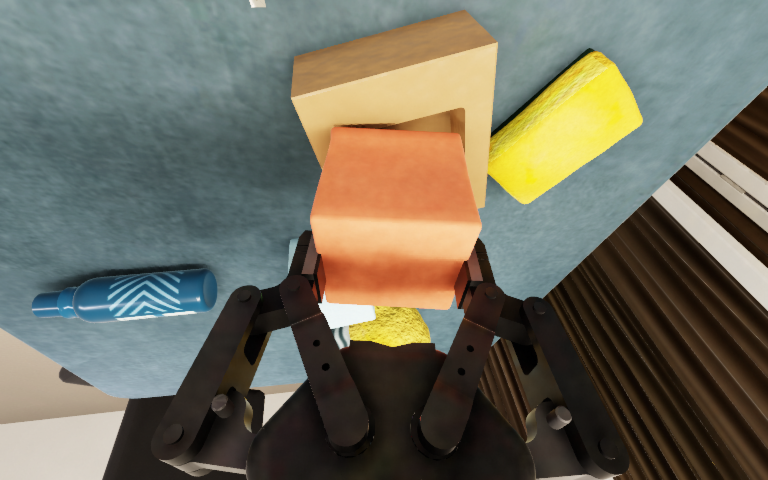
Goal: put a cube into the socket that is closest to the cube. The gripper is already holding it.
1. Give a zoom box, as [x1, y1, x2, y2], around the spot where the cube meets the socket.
[230, 50, 560, 380]
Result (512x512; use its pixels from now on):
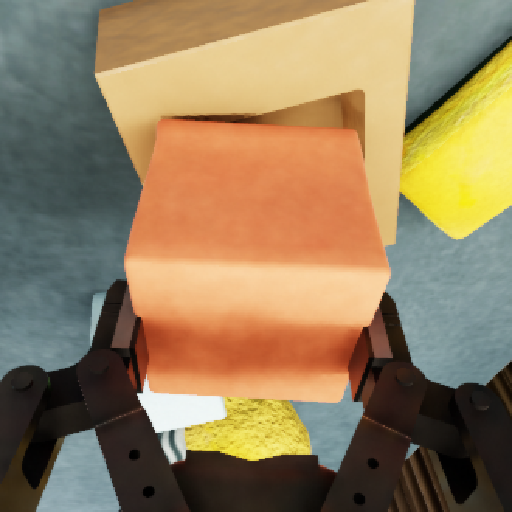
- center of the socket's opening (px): [277, 191]
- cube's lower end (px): [251, 200]
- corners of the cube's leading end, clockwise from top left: [157, 116], [357, 126], [323, 264], [170, 257]
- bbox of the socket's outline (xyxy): [165, 87, 365, 269]
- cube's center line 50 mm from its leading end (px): [250, 295]
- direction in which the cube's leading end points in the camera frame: [0.02, -0.76, 0.65]
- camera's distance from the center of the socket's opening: 21.1 cm
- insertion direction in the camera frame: [-0.14, -0.76, 0.63]
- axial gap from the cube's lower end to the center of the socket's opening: 7 mm
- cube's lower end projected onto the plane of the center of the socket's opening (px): [248, 189]
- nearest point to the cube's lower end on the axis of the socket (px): [280, 203]
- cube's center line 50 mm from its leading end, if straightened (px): [275, 295]

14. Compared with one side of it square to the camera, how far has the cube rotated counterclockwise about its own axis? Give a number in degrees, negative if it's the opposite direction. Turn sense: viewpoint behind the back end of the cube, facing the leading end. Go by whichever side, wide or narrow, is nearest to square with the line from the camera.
-3

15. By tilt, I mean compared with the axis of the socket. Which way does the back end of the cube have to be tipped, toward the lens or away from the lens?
Away from the lens

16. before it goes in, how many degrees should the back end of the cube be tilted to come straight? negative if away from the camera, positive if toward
-3°

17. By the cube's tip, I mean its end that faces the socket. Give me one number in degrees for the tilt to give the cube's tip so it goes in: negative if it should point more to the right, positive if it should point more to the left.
+9°

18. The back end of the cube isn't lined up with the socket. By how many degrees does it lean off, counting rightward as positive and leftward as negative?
-9°

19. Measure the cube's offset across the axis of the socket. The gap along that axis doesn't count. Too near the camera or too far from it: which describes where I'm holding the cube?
Too near the camera.

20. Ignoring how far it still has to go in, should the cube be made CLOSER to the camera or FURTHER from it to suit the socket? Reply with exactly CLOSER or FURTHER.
FURTHER

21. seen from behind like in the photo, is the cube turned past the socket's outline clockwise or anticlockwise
clockwise

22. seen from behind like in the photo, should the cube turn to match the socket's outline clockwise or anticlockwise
anticlockwise

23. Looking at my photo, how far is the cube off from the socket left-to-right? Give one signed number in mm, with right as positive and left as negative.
-11 mm

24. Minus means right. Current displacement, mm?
11 mm
